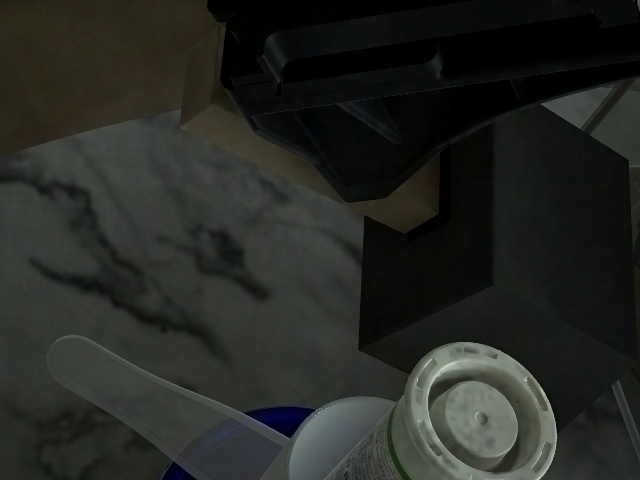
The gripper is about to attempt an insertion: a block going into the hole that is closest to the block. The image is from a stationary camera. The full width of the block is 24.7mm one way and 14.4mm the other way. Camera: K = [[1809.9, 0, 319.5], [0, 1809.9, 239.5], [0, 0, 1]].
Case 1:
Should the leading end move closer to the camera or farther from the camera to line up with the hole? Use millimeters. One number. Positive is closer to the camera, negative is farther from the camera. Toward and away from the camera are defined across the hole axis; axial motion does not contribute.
2
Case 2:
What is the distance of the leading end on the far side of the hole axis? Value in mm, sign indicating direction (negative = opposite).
2
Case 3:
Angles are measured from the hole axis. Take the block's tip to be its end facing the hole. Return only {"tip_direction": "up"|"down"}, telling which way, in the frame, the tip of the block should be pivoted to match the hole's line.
{"tip_direction": "down"}
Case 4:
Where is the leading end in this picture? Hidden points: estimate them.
(423, 186)
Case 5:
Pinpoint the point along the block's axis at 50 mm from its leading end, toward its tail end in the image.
(277, 114)
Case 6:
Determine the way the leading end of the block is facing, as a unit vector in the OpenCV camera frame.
[0.79, 0.36, 0.51]
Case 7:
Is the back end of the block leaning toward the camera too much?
No
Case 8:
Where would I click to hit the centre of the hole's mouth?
(429, 191)
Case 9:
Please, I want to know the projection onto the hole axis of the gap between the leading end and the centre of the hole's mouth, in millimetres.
1 mm
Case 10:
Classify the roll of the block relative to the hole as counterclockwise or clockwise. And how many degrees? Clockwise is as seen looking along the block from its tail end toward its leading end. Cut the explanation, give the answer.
clockwise, 1 degree
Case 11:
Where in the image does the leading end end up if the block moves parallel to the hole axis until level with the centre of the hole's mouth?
(426, 188)
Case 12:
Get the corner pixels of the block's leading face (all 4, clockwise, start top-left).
(407, 159), (441, 138), (439, 214), (404, 234)
